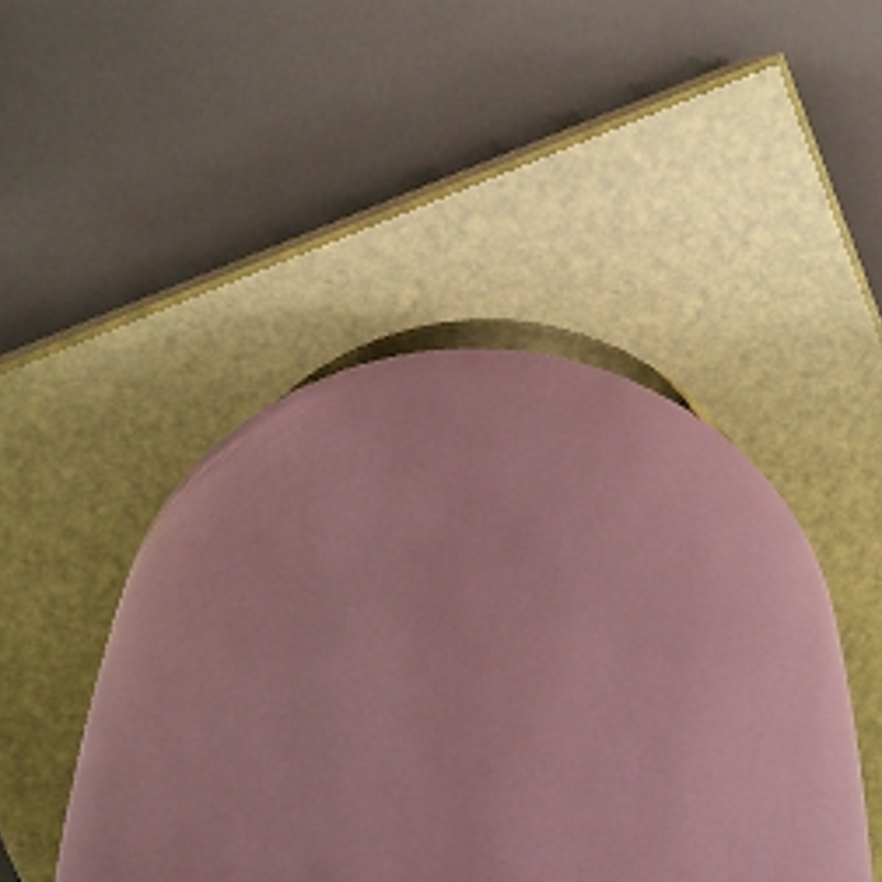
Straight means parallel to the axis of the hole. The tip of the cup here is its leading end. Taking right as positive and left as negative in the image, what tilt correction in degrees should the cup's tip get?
-6°
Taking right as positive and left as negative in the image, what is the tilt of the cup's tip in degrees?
6°
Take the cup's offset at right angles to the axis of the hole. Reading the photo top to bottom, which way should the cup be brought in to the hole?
Toward the bottom
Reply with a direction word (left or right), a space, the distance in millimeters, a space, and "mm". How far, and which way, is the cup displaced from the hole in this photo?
left 4.3 mm
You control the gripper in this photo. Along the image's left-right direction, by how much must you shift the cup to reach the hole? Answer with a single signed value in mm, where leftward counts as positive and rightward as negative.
-4.3 mm
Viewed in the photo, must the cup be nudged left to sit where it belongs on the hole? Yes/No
No
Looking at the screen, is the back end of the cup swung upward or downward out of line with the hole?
downward
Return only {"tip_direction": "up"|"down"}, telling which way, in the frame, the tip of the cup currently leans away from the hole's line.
{"tip_direction": "up"}
